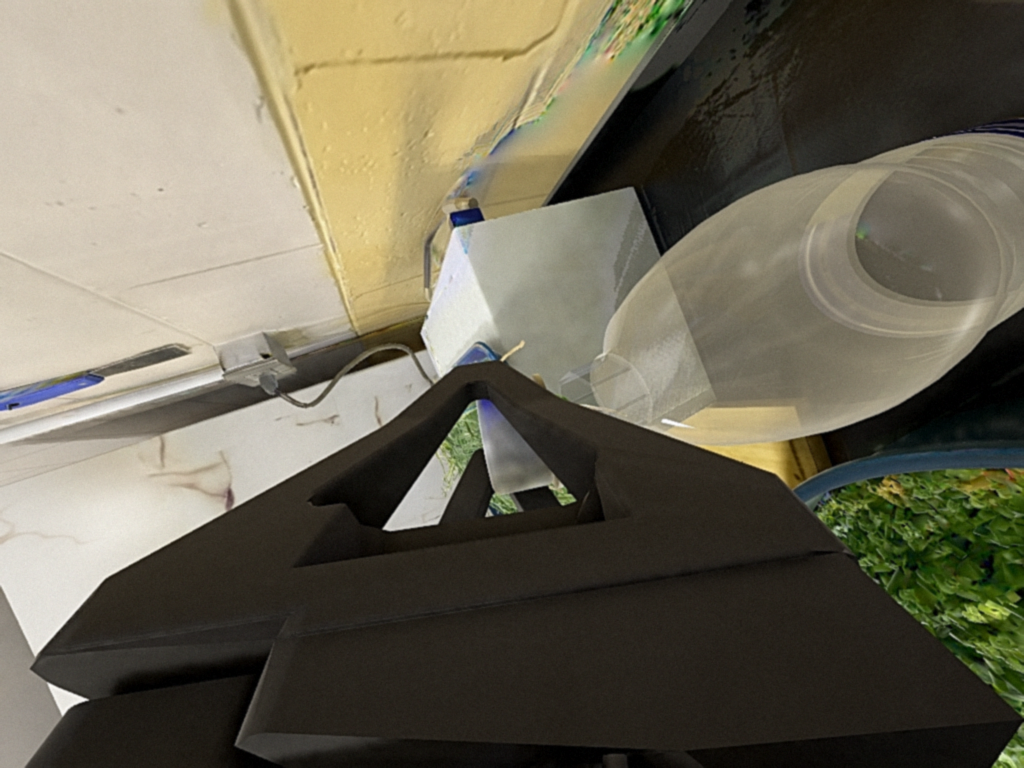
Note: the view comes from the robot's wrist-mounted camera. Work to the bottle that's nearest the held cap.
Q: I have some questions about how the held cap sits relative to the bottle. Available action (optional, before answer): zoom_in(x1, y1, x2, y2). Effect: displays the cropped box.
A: zoom_in(460, 340, 640, 520)
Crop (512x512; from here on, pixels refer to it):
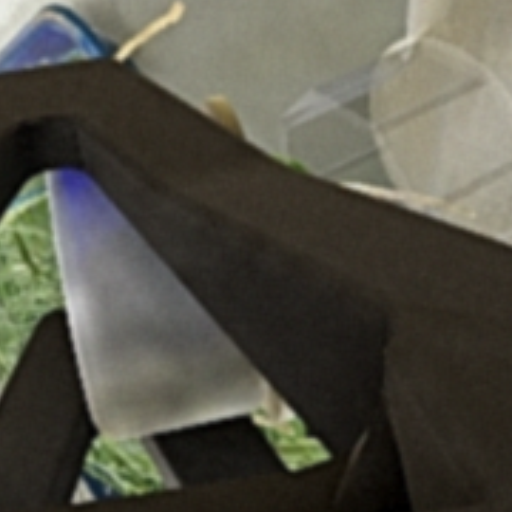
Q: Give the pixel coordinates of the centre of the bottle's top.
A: (348, 202)
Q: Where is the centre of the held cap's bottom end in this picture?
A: (250, 254)
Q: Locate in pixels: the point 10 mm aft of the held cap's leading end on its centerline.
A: (153, 274)
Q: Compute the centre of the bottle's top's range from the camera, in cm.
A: 10.4 cm
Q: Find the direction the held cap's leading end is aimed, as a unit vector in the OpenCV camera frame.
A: [0.98, -0.19, 0.06]
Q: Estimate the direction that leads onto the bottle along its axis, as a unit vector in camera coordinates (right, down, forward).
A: [0.86, -0.37, 0.35]
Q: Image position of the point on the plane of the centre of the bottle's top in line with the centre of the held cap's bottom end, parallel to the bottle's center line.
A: (350, 204)
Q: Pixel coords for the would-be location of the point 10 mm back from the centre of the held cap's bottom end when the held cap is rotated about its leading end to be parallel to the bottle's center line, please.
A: (165, 296)
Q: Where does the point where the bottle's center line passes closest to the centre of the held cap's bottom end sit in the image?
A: (249, 252)
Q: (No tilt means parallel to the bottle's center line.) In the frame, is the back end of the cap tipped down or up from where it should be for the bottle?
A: up
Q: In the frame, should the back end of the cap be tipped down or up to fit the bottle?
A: down
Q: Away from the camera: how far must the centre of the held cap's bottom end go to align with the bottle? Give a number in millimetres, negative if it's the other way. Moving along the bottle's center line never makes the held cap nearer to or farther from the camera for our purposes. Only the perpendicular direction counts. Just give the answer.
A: 0
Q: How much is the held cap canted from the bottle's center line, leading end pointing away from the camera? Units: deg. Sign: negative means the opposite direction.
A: -14
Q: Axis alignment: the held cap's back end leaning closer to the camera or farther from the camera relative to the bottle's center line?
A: farther
